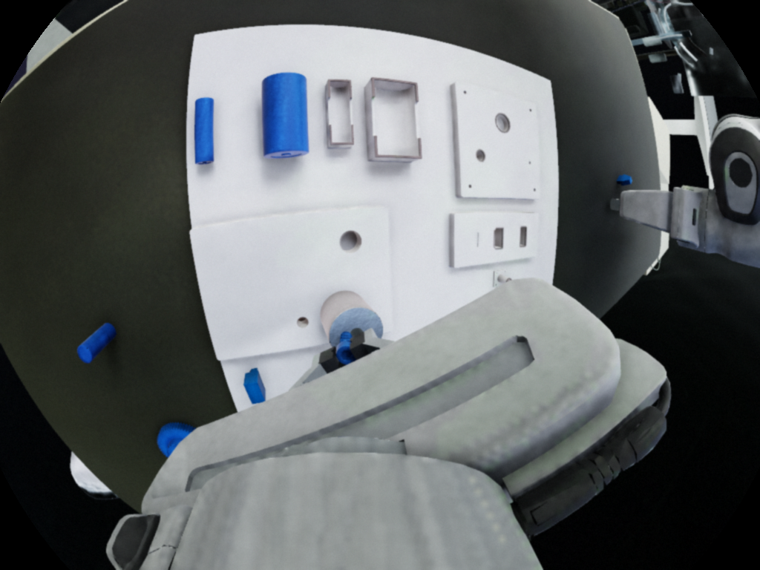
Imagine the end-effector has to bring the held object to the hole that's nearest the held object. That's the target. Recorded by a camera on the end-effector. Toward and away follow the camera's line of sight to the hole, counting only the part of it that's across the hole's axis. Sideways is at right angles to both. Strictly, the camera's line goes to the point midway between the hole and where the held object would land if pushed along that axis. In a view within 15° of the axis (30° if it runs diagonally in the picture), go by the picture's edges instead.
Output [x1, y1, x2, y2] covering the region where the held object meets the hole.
[300, 290, 400, 390]
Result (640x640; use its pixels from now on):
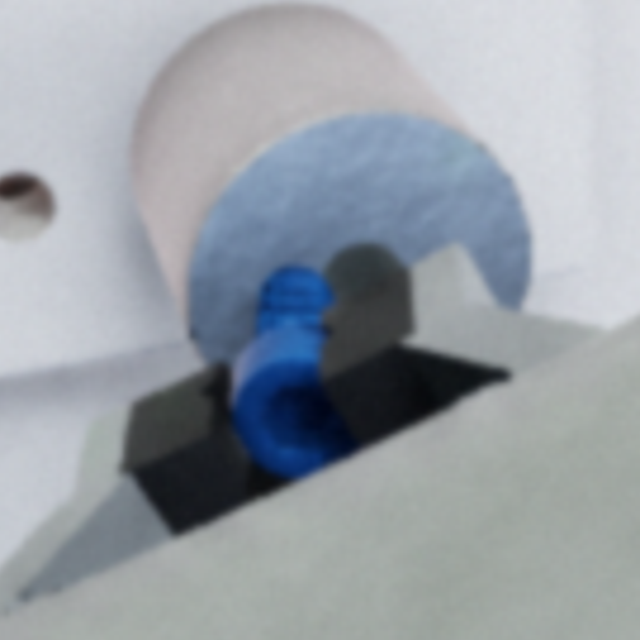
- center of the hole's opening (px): [363, 281]
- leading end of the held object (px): [296, 299]
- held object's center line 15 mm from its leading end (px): [298, 361]
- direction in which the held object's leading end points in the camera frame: [-0.12, -0.23, 0.97]
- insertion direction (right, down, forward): [-0.33, -0.26, 0.91]
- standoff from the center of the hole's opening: 1.1 mm
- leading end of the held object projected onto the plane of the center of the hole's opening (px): [294, 295]
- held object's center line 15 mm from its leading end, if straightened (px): [331, 364]
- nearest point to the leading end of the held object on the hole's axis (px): [366, 285]

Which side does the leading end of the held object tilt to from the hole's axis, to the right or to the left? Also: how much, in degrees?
10.1 deg right

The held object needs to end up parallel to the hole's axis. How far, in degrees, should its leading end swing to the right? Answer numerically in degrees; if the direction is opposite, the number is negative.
-10.1

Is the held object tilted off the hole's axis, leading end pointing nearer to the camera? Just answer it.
no
